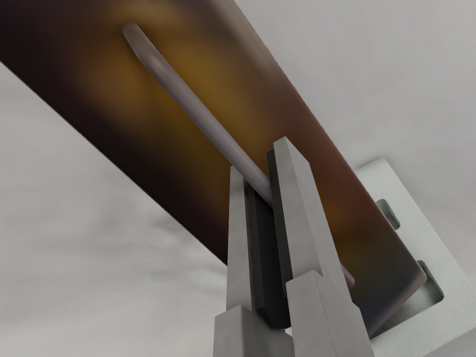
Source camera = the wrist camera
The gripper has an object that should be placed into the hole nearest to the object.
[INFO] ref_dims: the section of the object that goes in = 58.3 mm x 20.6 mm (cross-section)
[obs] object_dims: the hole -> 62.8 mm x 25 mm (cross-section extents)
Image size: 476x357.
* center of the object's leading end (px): (373, 309)
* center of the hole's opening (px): (379, 306)
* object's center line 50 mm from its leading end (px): (323, 251)
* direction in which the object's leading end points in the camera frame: [0.49, 0.70, 0.51]
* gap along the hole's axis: 11 mm
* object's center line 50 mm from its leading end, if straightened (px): (337, 255)

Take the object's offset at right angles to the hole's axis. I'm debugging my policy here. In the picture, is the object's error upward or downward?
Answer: Downward

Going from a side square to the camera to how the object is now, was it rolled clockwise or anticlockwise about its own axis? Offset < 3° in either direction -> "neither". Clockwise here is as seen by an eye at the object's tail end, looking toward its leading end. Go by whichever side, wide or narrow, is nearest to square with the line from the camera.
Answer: neither

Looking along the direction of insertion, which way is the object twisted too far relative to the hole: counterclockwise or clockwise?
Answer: counterclockwise

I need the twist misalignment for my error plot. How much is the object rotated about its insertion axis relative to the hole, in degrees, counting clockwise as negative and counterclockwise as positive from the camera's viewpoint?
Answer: 13.8°

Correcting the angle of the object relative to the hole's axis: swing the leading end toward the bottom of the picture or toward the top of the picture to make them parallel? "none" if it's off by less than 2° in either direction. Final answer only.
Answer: up
